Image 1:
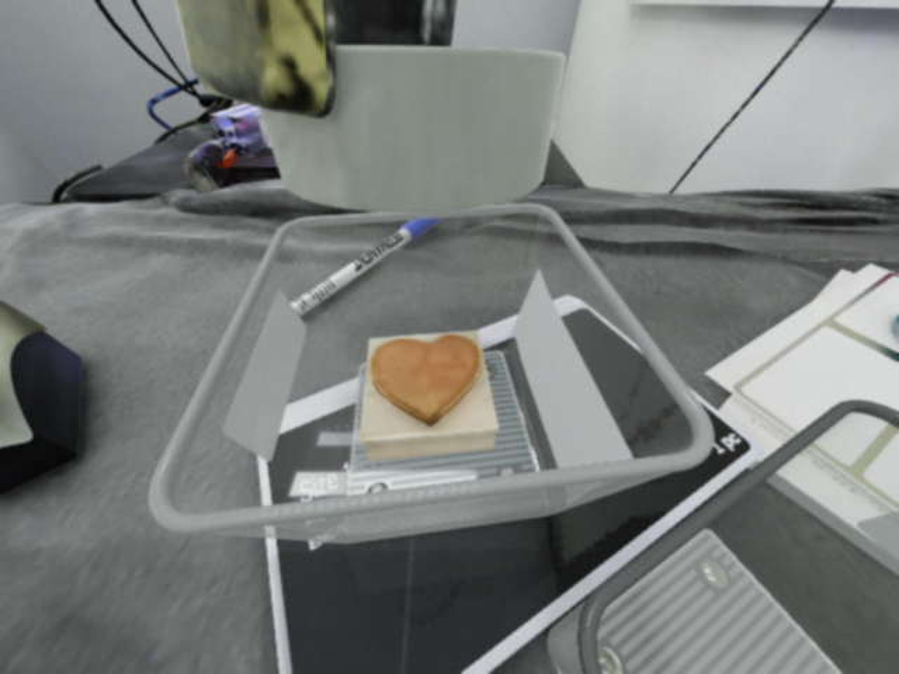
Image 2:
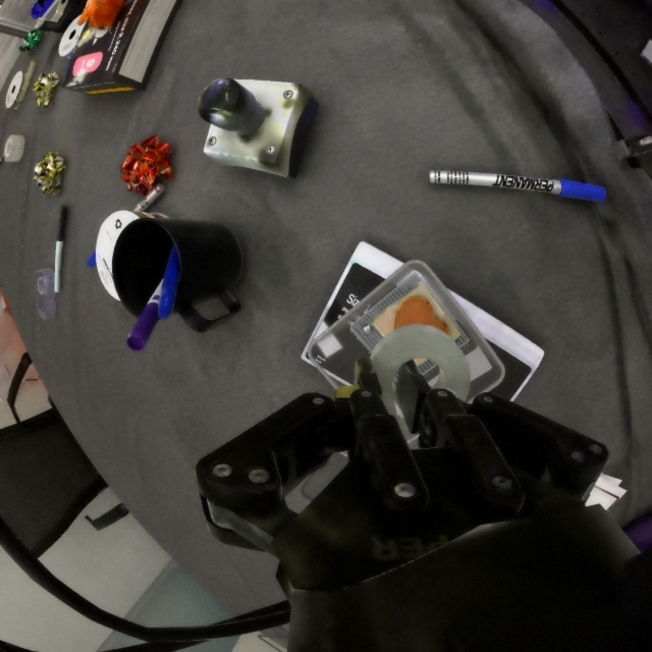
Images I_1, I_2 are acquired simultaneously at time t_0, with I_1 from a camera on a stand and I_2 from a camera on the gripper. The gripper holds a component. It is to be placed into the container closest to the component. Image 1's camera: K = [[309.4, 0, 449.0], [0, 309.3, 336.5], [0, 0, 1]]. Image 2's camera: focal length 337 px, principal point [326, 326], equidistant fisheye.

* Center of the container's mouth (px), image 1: [430, 294]
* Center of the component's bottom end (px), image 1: [416, 170]
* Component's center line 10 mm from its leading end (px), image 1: [413, 114]
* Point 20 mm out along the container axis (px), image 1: [425, 223]
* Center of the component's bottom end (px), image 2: [415, 371]
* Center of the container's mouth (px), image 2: [406, 364]
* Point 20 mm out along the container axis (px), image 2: [404, 376]
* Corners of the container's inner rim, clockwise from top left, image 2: [305, 351], [416, 257], [506, 375], [393, 450]
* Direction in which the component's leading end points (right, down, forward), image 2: [0.16, -0.20, 0.97]
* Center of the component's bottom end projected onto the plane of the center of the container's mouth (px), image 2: [416, 355]
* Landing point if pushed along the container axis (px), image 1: [425, 274]

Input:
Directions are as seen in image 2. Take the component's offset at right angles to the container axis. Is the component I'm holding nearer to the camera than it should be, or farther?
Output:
It's nearer than it should be.

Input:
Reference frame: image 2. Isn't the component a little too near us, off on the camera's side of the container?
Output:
Yes

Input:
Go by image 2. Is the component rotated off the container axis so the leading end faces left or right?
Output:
Left

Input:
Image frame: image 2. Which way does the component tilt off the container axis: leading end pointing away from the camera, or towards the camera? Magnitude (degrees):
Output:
3° away

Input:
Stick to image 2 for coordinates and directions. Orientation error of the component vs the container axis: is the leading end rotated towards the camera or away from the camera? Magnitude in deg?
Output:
3° away

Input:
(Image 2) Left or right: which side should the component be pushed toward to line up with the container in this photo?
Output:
left

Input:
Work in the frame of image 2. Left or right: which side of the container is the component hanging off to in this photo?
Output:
right
